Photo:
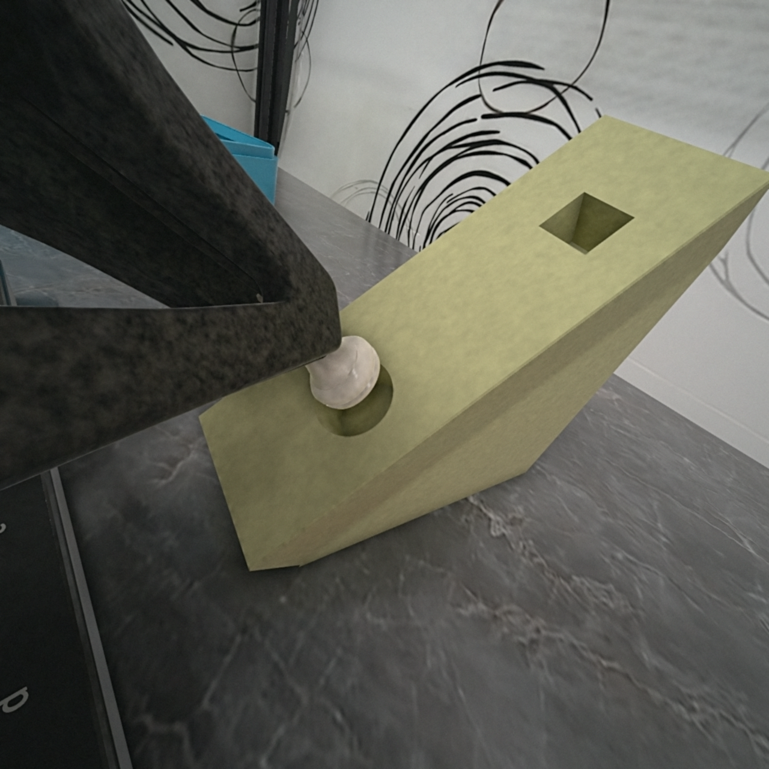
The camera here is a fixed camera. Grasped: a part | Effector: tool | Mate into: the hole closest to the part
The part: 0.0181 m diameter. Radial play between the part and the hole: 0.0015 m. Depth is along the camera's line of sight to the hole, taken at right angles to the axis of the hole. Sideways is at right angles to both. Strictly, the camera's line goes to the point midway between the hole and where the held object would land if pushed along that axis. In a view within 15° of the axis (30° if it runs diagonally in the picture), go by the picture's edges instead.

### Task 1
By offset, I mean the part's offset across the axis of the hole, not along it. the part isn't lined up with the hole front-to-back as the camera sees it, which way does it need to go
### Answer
forward, toward the camera
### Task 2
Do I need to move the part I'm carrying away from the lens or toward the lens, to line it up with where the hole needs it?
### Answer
I need to move it toward the lens.
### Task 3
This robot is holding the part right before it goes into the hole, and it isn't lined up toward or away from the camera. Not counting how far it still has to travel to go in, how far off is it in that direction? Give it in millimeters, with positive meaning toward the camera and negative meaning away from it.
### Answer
-2.4 mm
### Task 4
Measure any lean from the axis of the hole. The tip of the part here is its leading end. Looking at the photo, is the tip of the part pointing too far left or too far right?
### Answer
It's pointing too far right.
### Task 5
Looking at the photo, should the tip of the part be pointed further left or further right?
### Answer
It should be pointed further left.
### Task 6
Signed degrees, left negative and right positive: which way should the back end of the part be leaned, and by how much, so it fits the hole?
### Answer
+8°
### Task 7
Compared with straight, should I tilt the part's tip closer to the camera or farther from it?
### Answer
Farther from the camera.
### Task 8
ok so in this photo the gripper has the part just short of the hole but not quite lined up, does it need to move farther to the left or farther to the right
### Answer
farther to the left
